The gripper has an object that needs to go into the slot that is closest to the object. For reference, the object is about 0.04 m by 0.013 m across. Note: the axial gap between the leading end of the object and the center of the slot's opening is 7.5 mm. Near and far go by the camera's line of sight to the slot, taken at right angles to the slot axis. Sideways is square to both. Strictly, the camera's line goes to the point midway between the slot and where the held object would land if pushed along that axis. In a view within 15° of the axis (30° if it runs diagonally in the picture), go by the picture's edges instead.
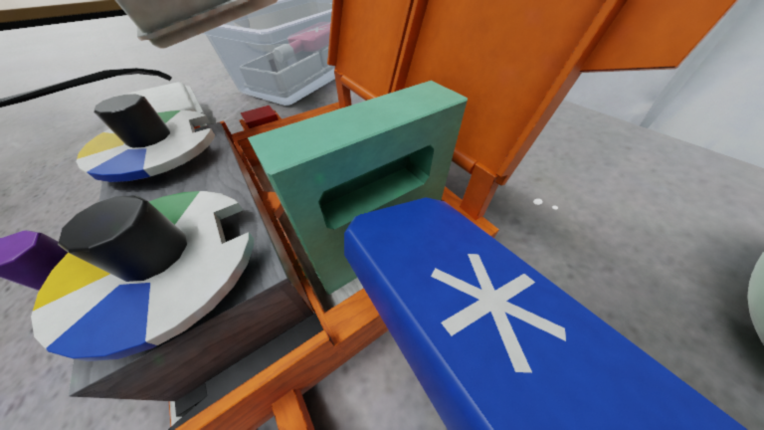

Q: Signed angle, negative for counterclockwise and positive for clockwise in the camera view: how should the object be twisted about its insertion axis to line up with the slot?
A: -12°

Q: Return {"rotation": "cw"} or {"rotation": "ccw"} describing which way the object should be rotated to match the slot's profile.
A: {"rotation": "ccw"}

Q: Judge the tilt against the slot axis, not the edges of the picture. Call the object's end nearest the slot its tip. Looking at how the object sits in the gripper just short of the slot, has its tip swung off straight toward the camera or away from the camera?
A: Its tip has swung 9° away from the camera.

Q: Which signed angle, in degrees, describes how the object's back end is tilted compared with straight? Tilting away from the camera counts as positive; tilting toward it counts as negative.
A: -9°

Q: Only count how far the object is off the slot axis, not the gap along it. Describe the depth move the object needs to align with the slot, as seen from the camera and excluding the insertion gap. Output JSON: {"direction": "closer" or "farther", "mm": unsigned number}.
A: {"direction": "closer", "mm": 6.1}

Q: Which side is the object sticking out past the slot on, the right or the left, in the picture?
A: left
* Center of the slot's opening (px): (382, 187)
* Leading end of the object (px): (390, 217)
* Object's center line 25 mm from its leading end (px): (435, 266)
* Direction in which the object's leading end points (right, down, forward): [-0.50, -0.55, 0.67]
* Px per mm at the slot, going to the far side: 1.7
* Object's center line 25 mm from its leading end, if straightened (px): (438, 270)
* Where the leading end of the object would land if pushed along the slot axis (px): (378, 204)
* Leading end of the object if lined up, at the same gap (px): (395, 199)
